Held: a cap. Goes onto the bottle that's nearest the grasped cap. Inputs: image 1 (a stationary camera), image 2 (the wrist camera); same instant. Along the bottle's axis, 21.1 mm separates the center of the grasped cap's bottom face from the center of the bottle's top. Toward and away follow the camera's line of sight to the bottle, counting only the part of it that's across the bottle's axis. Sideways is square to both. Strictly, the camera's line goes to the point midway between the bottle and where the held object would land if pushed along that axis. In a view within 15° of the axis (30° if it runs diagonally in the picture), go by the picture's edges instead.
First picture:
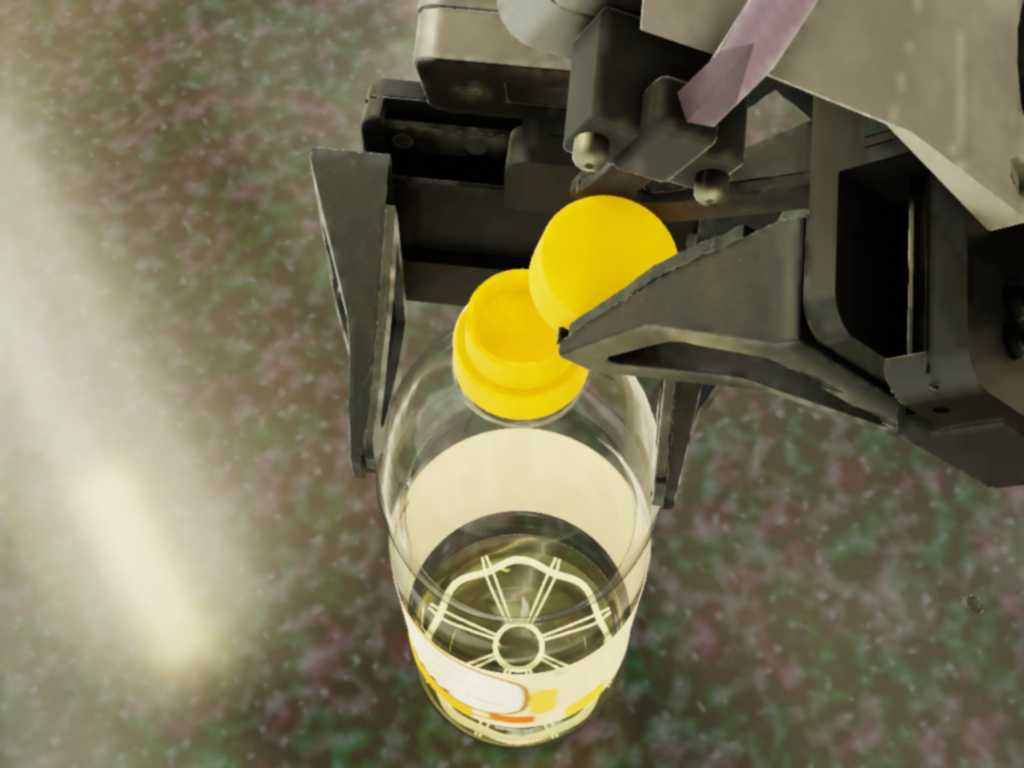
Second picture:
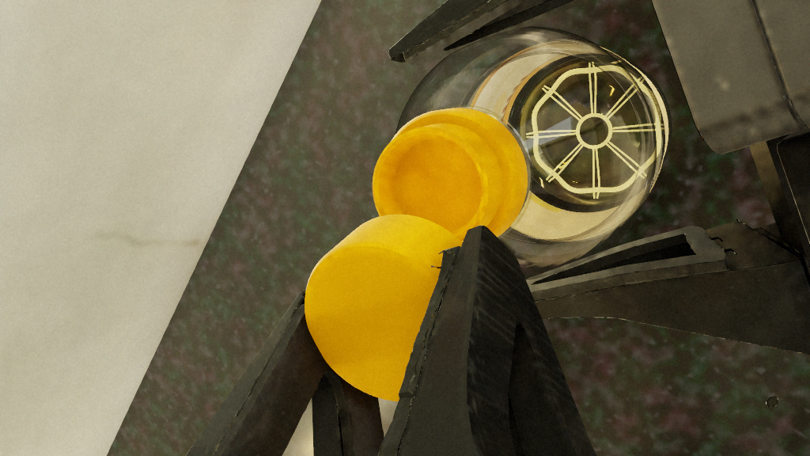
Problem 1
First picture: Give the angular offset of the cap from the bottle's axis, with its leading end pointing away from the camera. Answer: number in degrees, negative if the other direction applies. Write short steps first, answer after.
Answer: Leading end at (597, 282)
10 mm back along its center line: (608, 263)
If it were straight, that would be at (599, 258)
The difference has a component of 4.8 px closer to the camera
At about 4.33 px/mm, that's 4.8 / 4.33 = 1.1 mm
Its back end leans asin(1.1 / 10) = 6° that way, so its leading end points farther from the camera
So: 6
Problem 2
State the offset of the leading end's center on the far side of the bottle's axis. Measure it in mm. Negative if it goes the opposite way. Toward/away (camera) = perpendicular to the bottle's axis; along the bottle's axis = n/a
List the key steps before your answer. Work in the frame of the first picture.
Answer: The first picture: leading end at (597, 282), bottle at (521, 316)
The second picture: leading end at (410, 292), bottle at (427, 189)
Let g be the gap along the axis, d the offset away from the first picture's camera, and s the offset to the right in the first picture
s ≈ 15.8 mm
In the first picture it looks 7.0 mm out along the axis: 0.47 g + 0.88 d - 0.04 s = 7.0
In the second picture it looks 8.4 mm out along the axis: 0.36 g - 0.93 d - 0.09 s = 8.4
Solving: g = 20.9 mm, d = -2.5 mm
So: -2.5
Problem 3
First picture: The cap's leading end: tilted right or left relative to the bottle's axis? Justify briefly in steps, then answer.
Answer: Leading end at (597, 282)
10 mm back along its center line: (608, 263)
If it were straight, that would be at (599, 258)
The difference has a component of 8.6 px right
At about 5.0 px/mm, that's 8.6 / 5.0 = 1.7 mm
Its back end leans asin(1.7 / 10) = 10° that way, so its leading end points left
So: Left
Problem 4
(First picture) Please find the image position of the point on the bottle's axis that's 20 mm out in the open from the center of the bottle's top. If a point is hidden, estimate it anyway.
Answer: (521, 271)
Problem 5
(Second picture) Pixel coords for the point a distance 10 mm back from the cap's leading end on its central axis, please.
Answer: (386, 319)
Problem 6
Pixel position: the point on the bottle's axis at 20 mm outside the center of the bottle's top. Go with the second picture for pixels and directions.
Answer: (388, 202)
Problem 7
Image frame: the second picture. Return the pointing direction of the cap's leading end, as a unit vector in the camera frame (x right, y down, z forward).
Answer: [0.39, -0.36, 0.85]
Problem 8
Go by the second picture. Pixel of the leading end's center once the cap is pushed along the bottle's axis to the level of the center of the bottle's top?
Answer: (448, 266)
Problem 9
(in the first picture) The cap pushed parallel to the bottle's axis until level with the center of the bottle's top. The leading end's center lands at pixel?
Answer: (593, 329)
